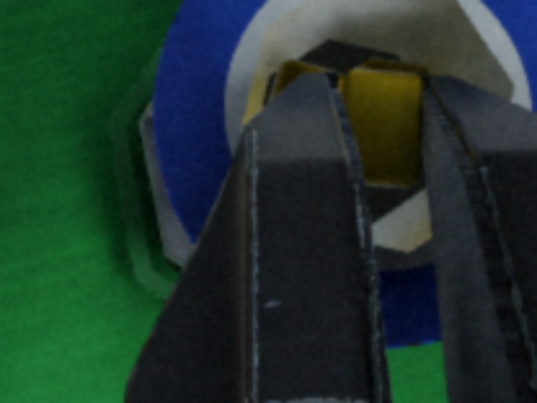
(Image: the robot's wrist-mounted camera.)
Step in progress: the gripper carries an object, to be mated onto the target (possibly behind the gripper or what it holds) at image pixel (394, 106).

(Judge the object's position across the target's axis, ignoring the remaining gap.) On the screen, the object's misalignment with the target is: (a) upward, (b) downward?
(b) downward
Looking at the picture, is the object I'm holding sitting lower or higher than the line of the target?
lower
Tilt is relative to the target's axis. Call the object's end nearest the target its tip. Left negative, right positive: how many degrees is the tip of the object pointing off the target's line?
6°
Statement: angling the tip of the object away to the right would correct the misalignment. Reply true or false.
false
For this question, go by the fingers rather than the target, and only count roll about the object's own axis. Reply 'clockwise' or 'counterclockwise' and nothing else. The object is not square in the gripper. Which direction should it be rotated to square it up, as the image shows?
counterclockwise
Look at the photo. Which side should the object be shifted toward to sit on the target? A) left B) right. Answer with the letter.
B
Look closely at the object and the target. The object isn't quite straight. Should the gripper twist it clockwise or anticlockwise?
clockwise
